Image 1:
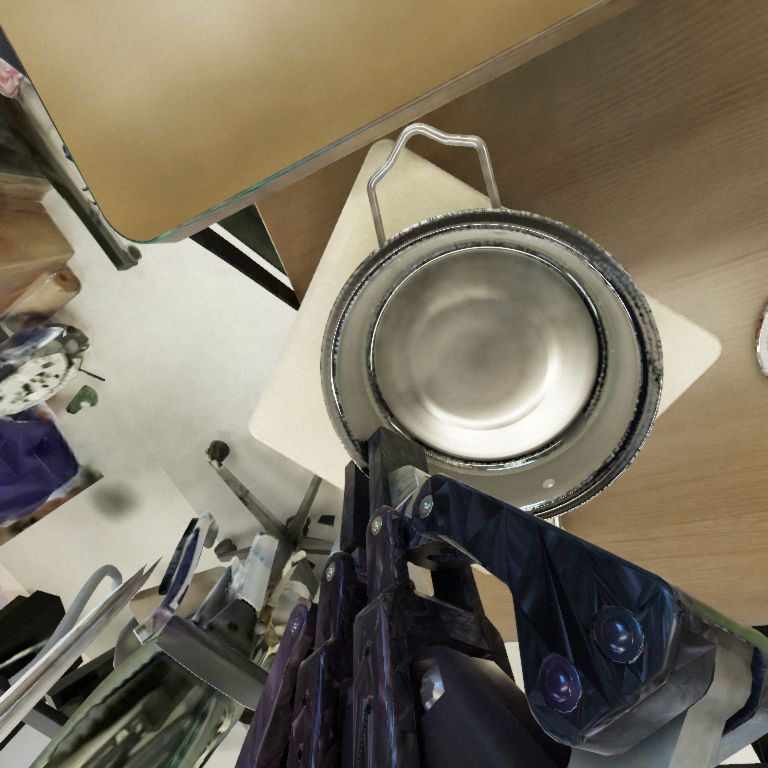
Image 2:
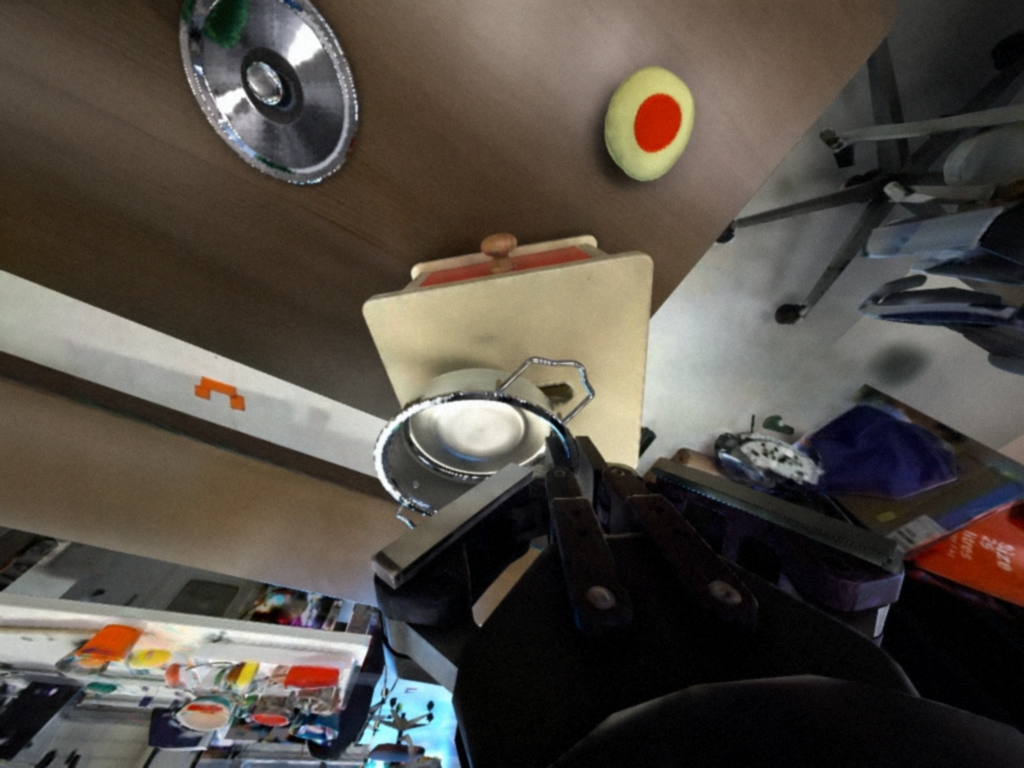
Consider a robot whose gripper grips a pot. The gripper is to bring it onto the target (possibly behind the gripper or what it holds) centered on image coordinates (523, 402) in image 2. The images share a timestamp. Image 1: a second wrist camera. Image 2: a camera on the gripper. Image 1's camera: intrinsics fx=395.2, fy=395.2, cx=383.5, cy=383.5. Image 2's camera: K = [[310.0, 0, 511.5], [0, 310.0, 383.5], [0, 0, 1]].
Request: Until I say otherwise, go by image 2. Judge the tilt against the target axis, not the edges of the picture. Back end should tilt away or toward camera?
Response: toward
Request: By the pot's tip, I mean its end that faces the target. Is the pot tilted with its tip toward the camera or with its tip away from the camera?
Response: It's tilted 5.4° with its tip toward the camera.
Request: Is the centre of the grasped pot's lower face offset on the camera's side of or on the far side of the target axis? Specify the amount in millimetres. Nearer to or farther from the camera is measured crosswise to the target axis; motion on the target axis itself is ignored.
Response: far side, 5 mm
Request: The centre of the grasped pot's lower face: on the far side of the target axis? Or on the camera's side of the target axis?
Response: far side
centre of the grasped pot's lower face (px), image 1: [477, 362]
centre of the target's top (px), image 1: [445, 396]
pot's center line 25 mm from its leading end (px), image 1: [472, 383]
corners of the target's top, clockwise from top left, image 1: [376, 128], [734, 344], [492, 580], [243, 432]
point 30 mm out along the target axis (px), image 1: [440, 428]
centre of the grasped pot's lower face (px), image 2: [481, 428]
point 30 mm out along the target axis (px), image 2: [526, 435]
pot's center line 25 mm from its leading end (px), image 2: [479, 464]
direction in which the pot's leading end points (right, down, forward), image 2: [-0.04, -0.60, 0.80]
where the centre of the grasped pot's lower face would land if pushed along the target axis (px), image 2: [482, 409]
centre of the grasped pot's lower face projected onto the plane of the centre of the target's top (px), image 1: [477, 348]
